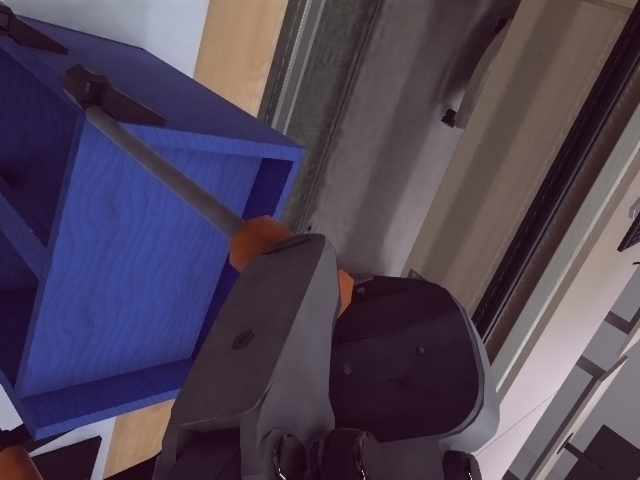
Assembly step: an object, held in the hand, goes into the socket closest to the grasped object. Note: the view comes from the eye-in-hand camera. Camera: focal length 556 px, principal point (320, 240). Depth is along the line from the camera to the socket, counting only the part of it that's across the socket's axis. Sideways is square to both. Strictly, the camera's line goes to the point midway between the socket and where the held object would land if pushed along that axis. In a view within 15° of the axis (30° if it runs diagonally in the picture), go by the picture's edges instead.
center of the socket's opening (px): (94, 93)
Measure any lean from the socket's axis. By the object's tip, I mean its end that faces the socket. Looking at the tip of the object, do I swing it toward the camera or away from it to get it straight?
Toward
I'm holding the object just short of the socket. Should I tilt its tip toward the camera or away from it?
Toward the camera.
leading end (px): (89, 111)
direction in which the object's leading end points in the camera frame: [-0.63, -0.44, 0.64]
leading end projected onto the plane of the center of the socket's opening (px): (86, 108)
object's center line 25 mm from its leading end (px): (115, 132)
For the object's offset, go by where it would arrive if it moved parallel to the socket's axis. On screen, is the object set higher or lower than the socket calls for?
lower
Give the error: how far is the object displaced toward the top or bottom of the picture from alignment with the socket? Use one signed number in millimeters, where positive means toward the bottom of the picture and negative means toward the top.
+6.3 mm
